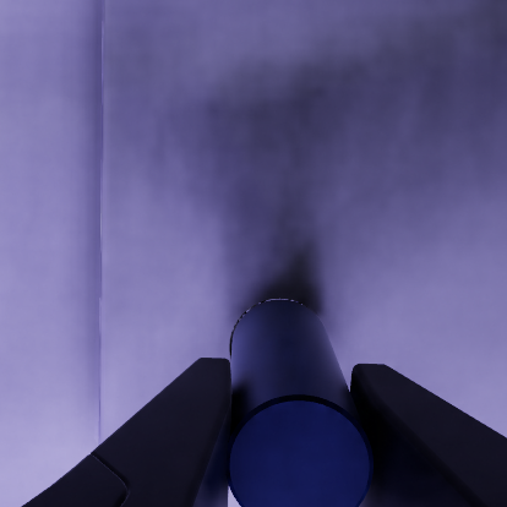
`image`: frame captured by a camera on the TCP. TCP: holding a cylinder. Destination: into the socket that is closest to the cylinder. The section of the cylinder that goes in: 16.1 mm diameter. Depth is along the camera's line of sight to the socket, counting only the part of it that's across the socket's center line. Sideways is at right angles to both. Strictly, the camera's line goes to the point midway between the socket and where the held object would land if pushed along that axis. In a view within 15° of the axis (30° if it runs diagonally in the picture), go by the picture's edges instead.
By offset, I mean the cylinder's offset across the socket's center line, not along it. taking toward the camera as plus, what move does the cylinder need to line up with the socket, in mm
-2 mm
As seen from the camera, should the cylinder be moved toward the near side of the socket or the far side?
far
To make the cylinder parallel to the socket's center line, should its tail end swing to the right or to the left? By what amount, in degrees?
6 deg right
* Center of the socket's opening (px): [278, 346]
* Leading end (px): [279, 345]
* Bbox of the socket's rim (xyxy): [230, 299, 326, 392]
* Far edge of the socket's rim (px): [302, 386]
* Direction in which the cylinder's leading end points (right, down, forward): [0.07, -0.16, 0.99]
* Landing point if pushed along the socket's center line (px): [275, 338]
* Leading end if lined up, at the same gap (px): [282, 354]
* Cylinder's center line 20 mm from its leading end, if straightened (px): [302, 382]
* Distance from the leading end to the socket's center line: 0.2 cm
